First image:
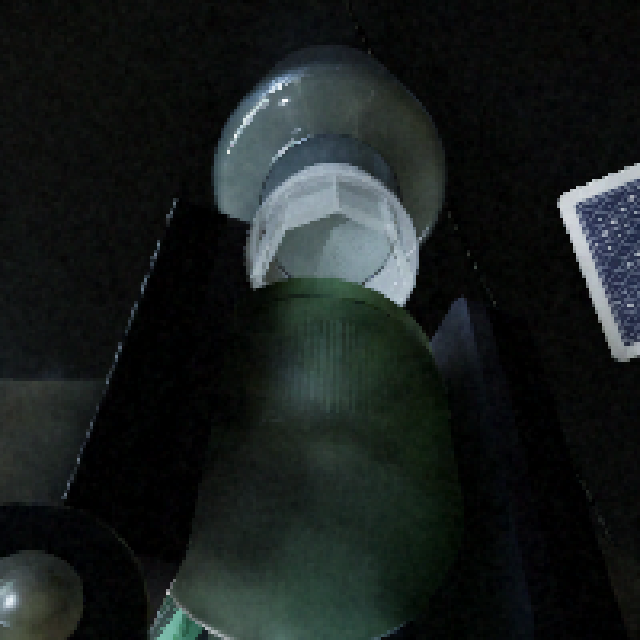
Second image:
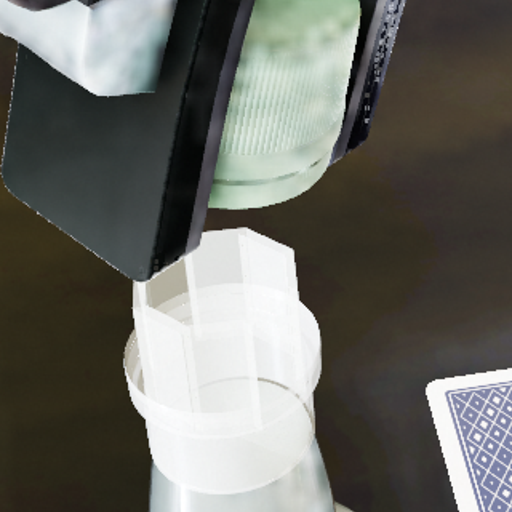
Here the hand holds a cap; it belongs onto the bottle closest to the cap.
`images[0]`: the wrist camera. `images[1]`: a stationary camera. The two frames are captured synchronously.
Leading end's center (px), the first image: x=313, y=383
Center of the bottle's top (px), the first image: x=333, y=281
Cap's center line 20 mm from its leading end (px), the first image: x=306, y=548
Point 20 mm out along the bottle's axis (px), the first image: x=334, y=344
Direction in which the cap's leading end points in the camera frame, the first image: [-0.05, -0.36, 0.93]
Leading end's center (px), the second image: x=219, y=137
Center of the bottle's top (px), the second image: x=215, y=278
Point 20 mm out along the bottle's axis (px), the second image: x=199, y=138
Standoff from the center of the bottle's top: 22 mm
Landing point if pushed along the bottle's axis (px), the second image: x=236, y=292
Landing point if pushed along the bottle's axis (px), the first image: x=316, y=306
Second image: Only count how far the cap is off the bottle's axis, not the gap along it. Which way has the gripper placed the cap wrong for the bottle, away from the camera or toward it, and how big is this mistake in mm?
Toward the camera, 3 mm.
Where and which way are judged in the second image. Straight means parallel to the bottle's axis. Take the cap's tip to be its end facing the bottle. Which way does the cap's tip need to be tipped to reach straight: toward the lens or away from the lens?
Toward the lens, by 5°.
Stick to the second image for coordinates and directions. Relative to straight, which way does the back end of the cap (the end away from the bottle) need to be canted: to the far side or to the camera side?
Far side
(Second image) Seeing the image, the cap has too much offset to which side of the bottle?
The right
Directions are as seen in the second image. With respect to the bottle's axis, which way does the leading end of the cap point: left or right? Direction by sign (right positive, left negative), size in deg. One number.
-12
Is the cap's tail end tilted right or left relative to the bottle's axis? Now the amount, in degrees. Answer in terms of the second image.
Right, 12°
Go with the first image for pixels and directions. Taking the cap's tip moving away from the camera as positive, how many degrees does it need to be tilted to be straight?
13°
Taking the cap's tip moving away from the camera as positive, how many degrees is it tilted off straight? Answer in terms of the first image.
-13°
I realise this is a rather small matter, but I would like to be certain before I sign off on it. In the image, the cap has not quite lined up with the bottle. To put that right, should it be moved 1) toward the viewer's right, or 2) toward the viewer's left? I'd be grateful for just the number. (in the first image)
1
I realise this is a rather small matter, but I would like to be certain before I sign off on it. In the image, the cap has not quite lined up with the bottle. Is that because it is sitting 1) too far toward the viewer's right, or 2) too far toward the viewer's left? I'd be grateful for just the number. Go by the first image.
2
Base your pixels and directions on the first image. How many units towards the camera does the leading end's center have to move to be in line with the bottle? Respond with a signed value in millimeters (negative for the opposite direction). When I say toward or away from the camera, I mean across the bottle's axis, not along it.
3
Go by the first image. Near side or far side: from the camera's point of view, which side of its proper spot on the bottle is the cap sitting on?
Far side
